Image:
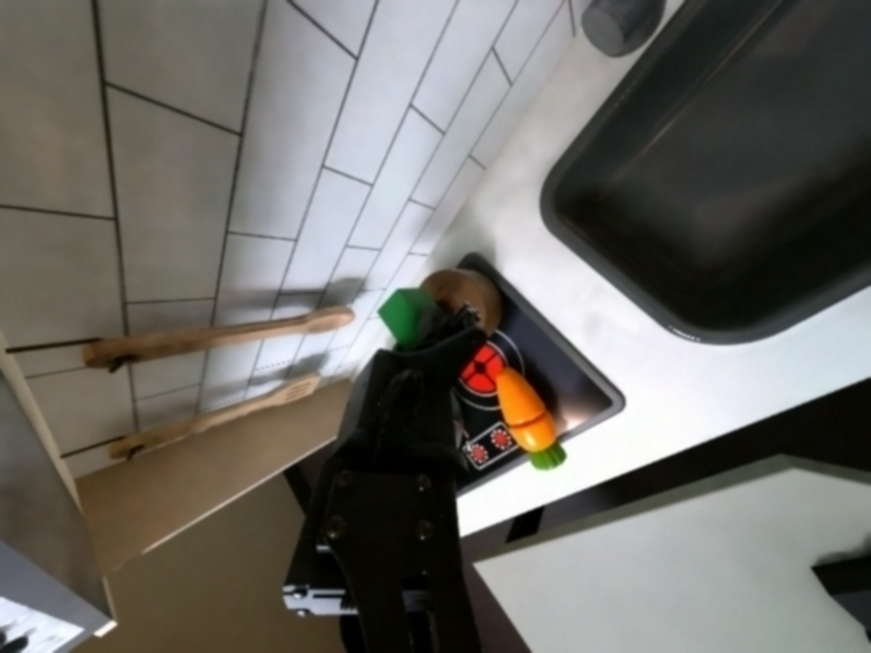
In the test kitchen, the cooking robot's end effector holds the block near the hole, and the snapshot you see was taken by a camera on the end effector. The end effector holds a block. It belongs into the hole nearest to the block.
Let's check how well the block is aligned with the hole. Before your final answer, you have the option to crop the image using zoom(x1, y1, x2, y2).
zoom(360, 230, 500, 370)
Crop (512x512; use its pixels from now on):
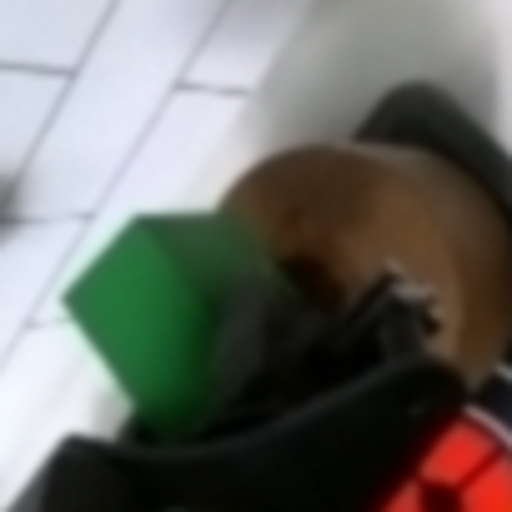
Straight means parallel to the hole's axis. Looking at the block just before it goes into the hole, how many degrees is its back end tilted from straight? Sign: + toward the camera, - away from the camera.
+5.9°
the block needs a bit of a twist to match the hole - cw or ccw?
ccw
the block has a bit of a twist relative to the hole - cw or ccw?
cw
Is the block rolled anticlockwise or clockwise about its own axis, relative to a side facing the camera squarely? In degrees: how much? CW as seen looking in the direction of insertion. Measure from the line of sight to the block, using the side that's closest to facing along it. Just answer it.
Anticlockwise, 26.1°
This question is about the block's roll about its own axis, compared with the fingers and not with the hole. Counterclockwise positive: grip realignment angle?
+6.7°
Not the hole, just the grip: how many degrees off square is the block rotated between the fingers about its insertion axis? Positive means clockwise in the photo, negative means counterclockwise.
6.7°
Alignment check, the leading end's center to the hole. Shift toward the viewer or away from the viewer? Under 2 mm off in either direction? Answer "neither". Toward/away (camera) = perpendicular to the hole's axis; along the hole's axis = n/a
neither
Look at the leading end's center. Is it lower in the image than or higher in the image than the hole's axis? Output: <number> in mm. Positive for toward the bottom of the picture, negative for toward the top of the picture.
-1.2
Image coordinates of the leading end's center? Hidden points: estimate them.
(247, 312)
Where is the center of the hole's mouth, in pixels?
(314, 302)
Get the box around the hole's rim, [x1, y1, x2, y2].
[233, 202, 404, 399]
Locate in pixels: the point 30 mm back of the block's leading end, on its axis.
(170, 330)
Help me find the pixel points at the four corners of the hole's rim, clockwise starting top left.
(295, 202), (404, 324), (332, 399), (233, 282)
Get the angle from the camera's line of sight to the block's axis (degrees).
30.7°
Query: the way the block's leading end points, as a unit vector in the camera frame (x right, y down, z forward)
[0.47, -0.16, 0.87]
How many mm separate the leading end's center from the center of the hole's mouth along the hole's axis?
27.4 mm
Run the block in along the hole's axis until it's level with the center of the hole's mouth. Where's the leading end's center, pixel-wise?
(311, 297)
